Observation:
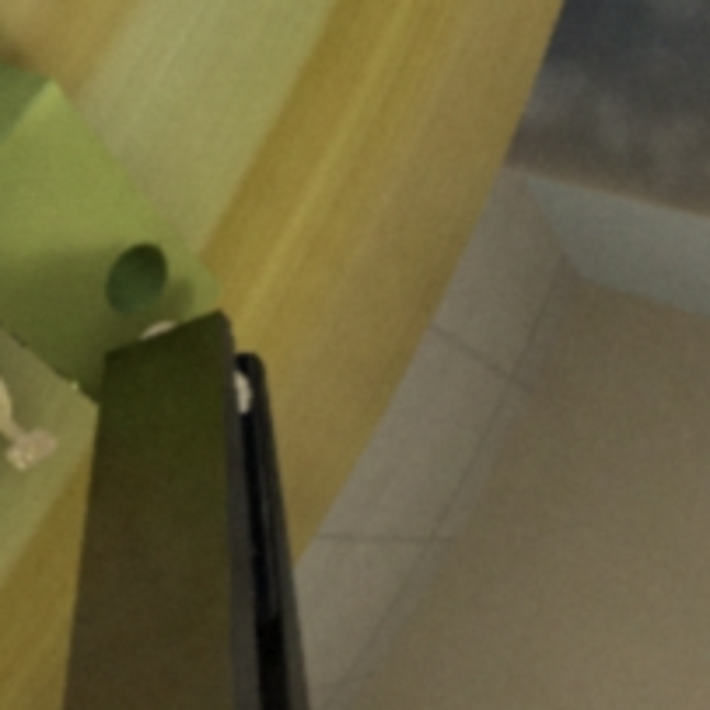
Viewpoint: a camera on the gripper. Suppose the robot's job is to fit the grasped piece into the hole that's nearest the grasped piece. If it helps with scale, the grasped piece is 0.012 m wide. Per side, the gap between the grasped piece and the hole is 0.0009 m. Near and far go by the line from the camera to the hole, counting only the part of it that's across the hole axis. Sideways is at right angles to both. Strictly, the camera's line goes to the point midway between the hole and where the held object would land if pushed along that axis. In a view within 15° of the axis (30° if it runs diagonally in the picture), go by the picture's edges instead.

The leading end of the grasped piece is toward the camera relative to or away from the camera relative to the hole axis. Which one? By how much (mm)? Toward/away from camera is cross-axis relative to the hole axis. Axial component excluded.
away, 11.9 mm

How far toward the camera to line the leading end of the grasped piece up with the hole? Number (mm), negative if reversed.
+11.9

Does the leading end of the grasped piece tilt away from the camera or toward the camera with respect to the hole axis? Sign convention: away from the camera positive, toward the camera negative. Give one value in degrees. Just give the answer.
+7.7

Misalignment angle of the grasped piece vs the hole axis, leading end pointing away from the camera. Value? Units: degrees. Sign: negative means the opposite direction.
+7.7

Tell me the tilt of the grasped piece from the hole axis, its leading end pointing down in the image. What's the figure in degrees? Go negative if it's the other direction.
+0.1
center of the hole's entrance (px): (137, 279)
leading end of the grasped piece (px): (160, 351)
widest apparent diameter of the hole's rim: 77 px
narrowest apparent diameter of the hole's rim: 55 px
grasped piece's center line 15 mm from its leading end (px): (209, 382)
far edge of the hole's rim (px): (160, 294)
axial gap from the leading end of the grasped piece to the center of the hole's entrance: 3.4 mm
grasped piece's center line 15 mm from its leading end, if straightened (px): (215, 385)
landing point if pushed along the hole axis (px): (149, 344)
